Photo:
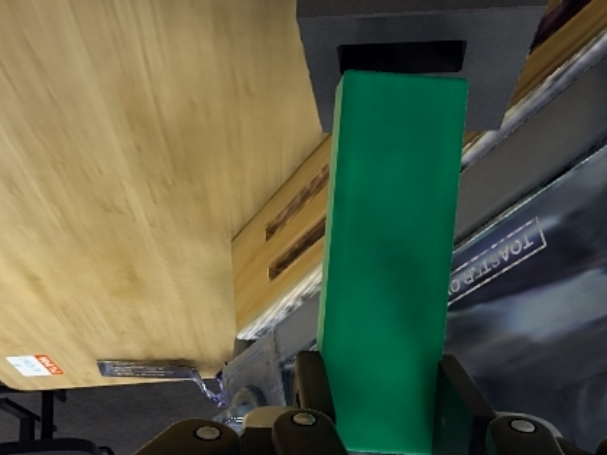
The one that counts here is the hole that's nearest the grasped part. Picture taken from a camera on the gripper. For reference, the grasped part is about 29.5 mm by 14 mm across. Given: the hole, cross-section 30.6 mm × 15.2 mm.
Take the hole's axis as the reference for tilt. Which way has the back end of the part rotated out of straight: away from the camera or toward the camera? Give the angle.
Away from the camera, 10°

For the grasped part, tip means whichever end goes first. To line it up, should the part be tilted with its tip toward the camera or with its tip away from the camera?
Tilt it 10° with its tip away from the camera.

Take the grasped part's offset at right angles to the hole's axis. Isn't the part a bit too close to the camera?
Yes

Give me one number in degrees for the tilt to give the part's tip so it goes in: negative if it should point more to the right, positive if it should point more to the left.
+2°

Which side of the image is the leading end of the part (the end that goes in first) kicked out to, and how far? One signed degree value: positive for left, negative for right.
-2°
